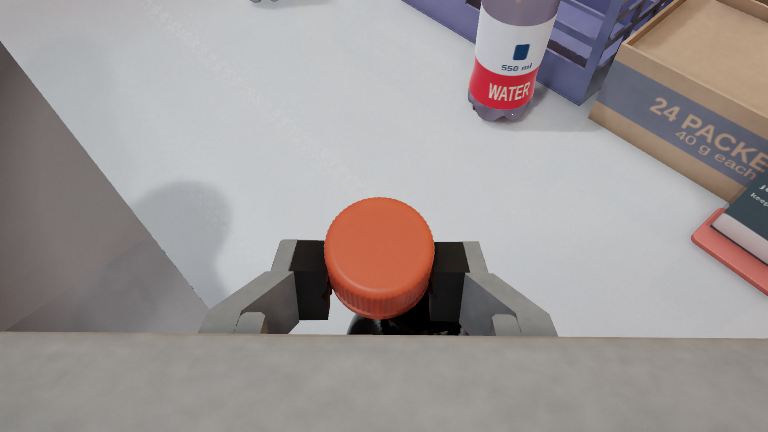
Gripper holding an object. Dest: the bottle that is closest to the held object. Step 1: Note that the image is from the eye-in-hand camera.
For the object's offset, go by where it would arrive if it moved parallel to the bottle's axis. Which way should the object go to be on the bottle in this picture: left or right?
right

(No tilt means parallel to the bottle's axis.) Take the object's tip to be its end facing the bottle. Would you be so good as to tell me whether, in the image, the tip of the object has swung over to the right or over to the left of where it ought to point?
It has swung 2° over to the left.

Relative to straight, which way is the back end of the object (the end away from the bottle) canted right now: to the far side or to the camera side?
Camera side

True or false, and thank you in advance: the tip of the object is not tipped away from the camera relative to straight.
False

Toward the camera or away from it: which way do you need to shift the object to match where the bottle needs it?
Toward

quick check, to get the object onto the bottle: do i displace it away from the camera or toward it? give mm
toward the camera, 5.8 mm
